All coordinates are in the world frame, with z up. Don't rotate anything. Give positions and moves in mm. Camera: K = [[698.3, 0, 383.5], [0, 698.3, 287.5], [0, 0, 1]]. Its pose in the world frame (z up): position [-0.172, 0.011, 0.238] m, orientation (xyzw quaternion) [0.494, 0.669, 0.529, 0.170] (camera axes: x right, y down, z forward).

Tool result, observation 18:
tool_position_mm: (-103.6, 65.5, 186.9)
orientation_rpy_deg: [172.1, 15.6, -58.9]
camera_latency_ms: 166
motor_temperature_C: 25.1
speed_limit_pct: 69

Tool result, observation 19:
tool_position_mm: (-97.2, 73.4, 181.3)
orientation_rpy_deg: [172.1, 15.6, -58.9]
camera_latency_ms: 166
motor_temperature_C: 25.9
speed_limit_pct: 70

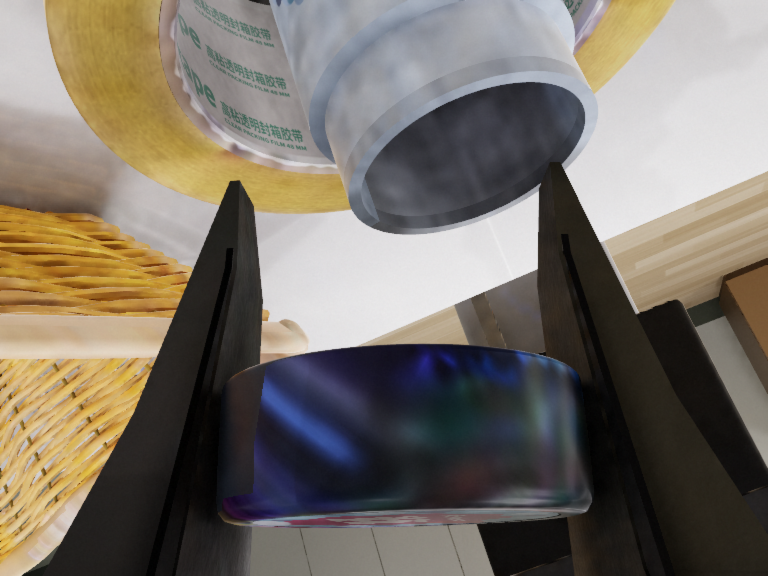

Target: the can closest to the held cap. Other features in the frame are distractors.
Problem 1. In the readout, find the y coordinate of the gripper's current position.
73.4 mm

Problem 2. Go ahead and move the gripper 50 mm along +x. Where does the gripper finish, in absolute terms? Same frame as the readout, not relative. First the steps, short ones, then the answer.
Now at (-97.2, 73.4, 181.3)
Move by (50.0, 0.0, 0.0)
x: -97.2 + 50.0 = -47.2
y: 73.4 + 0.0 = 73.4
z: 181.3 + 0.0 = 181.3
Final answer: (-47.2, 73.4, 181.3)

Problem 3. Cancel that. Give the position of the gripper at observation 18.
(-103.6, 65.5, 186.9)
